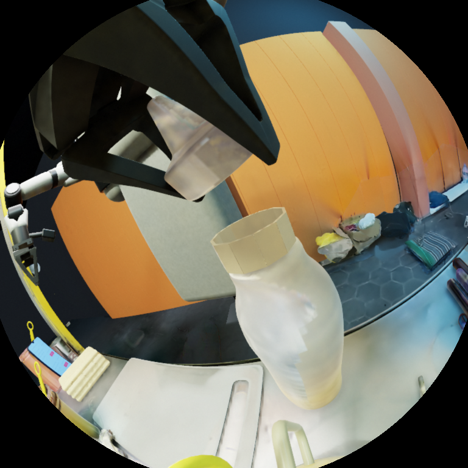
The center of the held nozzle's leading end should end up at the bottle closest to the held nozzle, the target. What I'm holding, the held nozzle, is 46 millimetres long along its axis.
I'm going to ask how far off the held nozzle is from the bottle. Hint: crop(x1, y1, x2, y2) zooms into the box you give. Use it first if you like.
crop(110, 40, 350, 280)
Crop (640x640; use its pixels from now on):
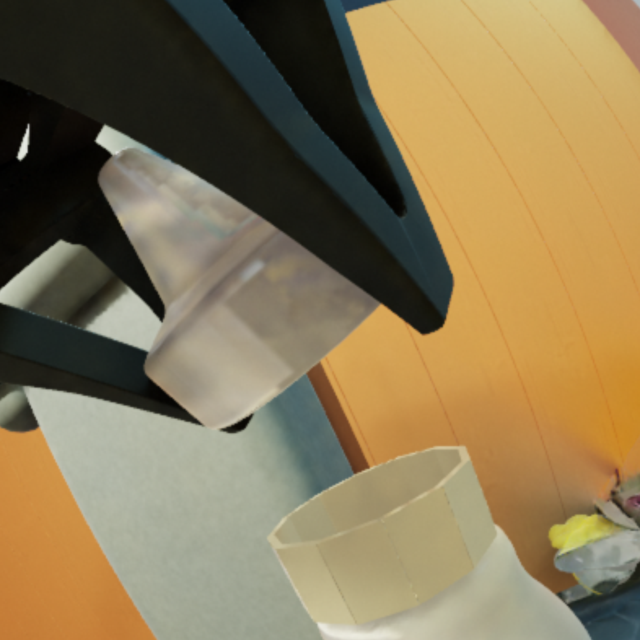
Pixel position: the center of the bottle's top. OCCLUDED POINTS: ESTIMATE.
(366,491)
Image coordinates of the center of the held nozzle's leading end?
(304,341)
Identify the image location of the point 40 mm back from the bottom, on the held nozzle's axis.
(143,173)
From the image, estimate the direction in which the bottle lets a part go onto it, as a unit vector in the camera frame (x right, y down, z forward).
[0.42, 0.87, 0.24]
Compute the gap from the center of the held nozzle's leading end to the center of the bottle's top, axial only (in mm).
28.2 mm
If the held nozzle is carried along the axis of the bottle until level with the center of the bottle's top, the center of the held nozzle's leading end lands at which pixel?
(373,489)
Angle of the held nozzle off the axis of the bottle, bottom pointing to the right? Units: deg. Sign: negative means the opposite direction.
15
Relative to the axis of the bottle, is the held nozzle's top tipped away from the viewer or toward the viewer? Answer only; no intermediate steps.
toward
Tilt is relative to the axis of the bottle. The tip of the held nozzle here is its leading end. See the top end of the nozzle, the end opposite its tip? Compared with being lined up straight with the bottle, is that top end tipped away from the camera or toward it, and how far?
Toward the camera, 18 degrees.
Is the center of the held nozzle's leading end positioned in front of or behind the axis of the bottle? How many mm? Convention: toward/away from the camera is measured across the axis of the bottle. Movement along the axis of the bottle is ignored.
in front, 0.9 mm
